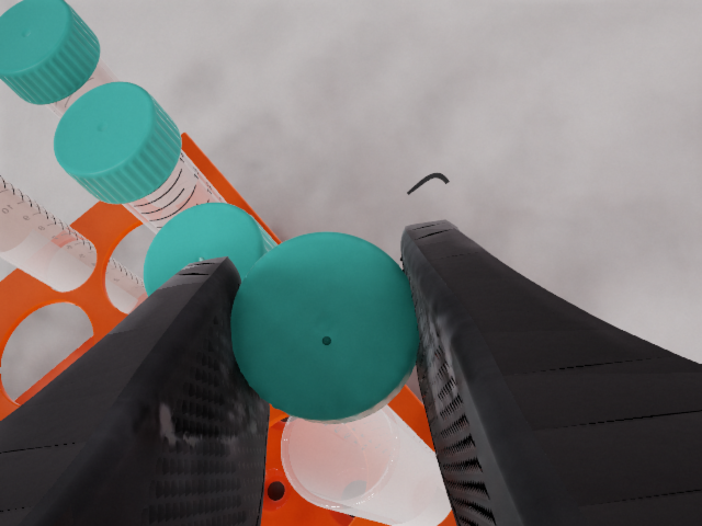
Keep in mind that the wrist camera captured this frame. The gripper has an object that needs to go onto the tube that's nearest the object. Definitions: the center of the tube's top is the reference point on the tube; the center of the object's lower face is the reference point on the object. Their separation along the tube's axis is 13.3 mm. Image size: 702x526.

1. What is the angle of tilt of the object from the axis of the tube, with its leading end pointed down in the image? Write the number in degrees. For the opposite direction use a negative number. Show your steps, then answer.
Leading end at [332, 335]
10 mm back along its center line: [324, 322]
If it were straight, that would be at [307, 307]
The difference has a component of 16.0 px down in the image
At about 8.57 px/mm, that's 16.0 / 8.57 = 1.9 mm
Its back end leans asin(1.9 / 10) = 11° that way, so its leading end points up in the image
Answer: -11
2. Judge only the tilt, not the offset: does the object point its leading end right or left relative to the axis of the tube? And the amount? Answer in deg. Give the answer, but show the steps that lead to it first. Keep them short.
Leading end at [332, 335]
10 mm back along its center line: [324, 322]
If it were straight, that would be at [307, 307]
The difference has a component of 16.1 px right
At about 8.74 px/mm, that's 16.1 / 8.74 = 1.8 mm
Its back end leans asin(1.8 / 10) = 10° that way, so its leading end points left
Answer: Left, 10°
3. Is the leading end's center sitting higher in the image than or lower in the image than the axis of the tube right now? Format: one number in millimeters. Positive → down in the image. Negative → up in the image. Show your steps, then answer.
Leading end at [332, 335], tube at [338, 444]
Gap along the axis ≈ 13.3 mm
Pushed straight on, it lands at [358, 364]
Its miss has a component of 78.9 px up in the image
Scale that way ≈ 7.23 px/mm
Offset = 78.9 / 7.23 = 10.9 mm
Answer: -10.9
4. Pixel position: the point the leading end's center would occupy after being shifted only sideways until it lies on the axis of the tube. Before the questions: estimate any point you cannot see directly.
[308, 425]
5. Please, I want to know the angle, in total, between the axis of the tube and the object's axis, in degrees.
15°
